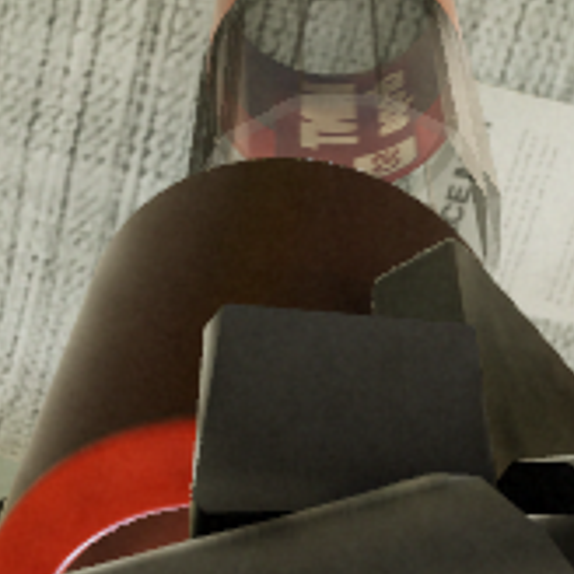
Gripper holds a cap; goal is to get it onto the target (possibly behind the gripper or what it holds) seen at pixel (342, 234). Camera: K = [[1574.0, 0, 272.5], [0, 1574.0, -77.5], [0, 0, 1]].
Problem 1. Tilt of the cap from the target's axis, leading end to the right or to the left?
Right

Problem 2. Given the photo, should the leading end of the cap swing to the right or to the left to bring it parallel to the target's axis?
Left

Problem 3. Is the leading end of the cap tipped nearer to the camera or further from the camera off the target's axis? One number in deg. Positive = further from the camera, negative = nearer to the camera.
3

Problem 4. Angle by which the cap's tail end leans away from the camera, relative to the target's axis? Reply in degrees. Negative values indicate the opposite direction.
-3

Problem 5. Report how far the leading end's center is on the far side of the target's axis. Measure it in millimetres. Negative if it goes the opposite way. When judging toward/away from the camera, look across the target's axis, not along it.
-1.0

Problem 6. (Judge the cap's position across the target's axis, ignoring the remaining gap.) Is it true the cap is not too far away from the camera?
Yes
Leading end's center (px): (295, 351)
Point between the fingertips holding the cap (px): (274, 456)
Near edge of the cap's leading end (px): (292, 154)
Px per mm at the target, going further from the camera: 8.4
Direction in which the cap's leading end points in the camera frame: [0.12, -0.30, 0.95]
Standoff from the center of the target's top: 20.8 mm
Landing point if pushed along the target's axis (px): (296, 226)
